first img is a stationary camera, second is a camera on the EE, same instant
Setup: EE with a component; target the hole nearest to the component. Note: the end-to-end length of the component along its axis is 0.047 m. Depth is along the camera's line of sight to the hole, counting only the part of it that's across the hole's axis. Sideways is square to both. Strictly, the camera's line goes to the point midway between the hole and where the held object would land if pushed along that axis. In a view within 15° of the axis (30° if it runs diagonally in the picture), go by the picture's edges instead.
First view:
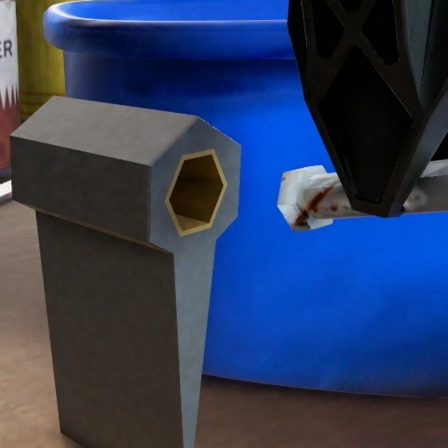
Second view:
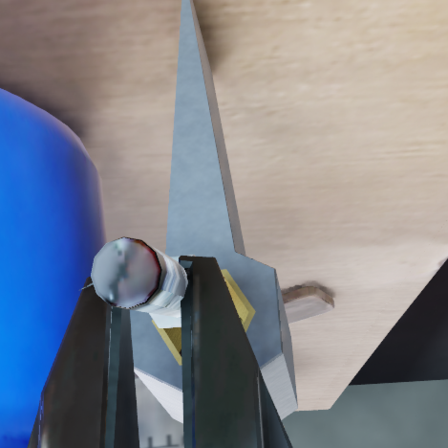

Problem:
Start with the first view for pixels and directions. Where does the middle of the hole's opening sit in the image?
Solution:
[196, 192]
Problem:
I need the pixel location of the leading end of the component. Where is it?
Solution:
[297, 199]
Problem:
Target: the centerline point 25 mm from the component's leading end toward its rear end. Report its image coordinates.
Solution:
[441, 186]
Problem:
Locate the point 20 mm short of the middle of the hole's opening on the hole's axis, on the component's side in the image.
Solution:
[285, 213]
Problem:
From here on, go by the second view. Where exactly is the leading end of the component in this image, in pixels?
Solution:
[179, 292]
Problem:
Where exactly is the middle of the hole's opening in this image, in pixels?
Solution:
[203, 316]
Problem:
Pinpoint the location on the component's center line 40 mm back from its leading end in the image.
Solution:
[135, 276]
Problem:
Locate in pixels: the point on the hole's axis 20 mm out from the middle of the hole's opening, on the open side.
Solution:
[184, 277]
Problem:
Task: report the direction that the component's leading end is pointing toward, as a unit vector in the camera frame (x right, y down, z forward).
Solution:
[0.11, 0.17, 0.98]
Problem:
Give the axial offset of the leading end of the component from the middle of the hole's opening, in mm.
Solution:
21.6 mm
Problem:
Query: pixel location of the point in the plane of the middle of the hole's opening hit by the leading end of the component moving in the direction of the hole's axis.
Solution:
[199, 332]
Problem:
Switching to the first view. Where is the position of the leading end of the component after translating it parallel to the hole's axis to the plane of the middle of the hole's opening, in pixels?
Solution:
[199, 178]
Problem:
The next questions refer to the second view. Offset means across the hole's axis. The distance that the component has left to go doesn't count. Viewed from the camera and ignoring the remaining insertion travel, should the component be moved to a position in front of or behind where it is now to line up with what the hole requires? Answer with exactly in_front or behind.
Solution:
behind
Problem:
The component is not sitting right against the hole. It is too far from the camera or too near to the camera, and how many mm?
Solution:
Too near to the camera, by 2.3 mm.
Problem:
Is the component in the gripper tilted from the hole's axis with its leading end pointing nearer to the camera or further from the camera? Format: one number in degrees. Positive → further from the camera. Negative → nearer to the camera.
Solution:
+15
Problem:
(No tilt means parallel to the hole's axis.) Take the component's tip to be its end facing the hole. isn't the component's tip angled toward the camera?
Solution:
no
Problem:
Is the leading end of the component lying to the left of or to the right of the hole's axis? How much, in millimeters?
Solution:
left, 1.7 mm
